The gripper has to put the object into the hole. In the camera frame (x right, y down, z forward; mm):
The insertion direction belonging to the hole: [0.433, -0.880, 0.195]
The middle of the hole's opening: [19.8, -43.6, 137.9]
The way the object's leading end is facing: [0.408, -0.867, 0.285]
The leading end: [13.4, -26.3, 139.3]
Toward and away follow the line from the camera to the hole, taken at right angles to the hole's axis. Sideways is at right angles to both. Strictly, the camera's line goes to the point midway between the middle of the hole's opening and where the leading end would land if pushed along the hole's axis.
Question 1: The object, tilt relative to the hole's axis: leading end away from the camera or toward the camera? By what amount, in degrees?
Away, 5°
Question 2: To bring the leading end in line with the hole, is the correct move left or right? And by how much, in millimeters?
Left, 1.9 mm
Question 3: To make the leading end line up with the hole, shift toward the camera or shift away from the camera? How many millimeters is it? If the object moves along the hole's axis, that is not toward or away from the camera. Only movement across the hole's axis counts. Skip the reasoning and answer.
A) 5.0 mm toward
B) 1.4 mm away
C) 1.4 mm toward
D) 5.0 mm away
A
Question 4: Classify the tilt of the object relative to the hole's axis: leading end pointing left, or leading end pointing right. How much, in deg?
Left, 1°
